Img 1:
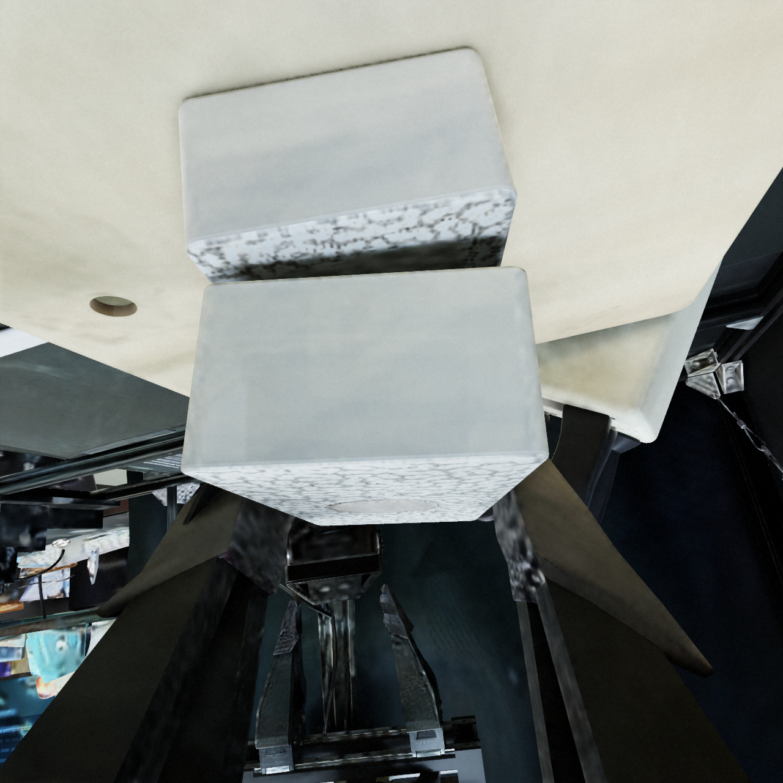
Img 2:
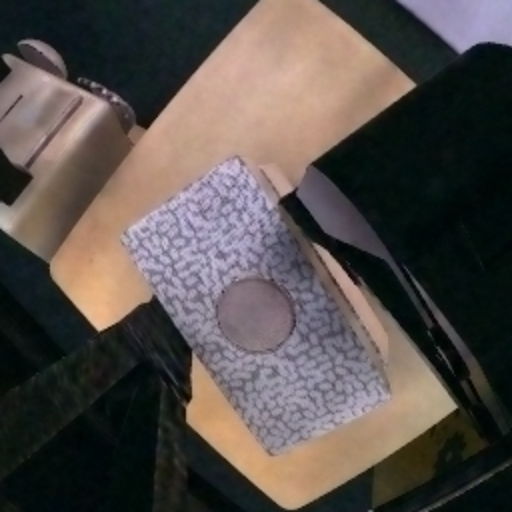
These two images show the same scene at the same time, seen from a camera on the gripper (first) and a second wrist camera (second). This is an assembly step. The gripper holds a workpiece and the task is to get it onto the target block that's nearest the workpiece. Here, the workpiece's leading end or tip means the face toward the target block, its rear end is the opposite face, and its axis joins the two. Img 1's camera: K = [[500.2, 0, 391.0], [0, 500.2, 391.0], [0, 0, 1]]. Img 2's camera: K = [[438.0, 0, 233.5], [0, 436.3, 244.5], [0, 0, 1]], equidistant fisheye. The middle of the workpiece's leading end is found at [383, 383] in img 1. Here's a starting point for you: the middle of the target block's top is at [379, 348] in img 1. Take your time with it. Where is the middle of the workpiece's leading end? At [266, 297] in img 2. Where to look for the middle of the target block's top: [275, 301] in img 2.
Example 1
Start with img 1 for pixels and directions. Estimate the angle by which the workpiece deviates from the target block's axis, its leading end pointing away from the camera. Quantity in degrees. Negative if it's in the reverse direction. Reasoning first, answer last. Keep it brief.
If it were straight, the workpiece would be seen about 71° from end-on
It's seen about 70° from end-on
Its rear end leans 71 - 70 = 1° toward the camera, so its leading end points away from the camera
Answer: +1
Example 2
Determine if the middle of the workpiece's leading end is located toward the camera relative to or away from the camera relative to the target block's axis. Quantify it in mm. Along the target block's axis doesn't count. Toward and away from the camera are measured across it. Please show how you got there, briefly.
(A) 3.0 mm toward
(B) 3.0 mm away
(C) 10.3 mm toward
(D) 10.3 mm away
Img 1: leading end at [383, 383], target block at [379, 348]
Img 2: leading end at [266, 297], target block at [275, 301]
Let g be the gap along the axis, d the offset away from img 1's camera, and s the offset to the right in img 1
s ≈ -0.1 mm
In img 1 it looks 6.2 mm out along the axis: 0.92 g + 0.39 d = 6.2
In img 2 it looks -2.6 mm across the axis (right is positive): -0.89 d - 0.46 s = -2.6
Solving: g = 5.5 mm, d = 3.0 mm
Answer: B
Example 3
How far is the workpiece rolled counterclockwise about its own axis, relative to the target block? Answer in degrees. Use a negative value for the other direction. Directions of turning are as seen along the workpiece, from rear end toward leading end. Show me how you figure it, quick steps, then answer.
Across its leading end, its midline runs from [281, 388] to [488, 378]
Matched to the target block, that would run from [281, 388] to [488, 377]
So it's rolled about 1° clockwise
Answer: -1
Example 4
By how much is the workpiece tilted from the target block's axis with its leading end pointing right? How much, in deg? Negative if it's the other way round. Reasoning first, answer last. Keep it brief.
Leading end at [383, 383]
20 mm back along its center line: [386, 499]
If it were straight, that would be at [400, 498]
The difference has a component of 13.4 px left
At about 6.18 px/mm, that's 13.4 / 6.18 = 2.2 mm
Its rear end leans asin(2.2 / 20) = 6° that way, so its leading end points right
Answer: +6
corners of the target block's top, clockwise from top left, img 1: [170, 243], [525, 184], [471, 393], [317, 417]
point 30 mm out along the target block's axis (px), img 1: [404, 526]
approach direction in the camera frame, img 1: [-0.14, -0.94, 0.31]
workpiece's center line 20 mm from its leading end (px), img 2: [256, 320]
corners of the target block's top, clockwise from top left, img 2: [160, 232], [258, 160], [393, 368], [288, 419]
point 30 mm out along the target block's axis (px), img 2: [249, 341]
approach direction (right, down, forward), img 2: [0.29, -0.19, 0.94]
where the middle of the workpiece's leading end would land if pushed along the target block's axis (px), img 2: [270, 292]
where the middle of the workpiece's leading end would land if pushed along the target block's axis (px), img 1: [379, 354]
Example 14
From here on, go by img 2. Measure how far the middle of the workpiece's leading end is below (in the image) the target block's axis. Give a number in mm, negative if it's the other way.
-2.6
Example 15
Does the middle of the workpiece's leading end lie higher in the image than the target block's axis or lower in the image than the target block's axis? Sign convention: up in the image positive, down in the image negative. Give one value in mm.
+2.6
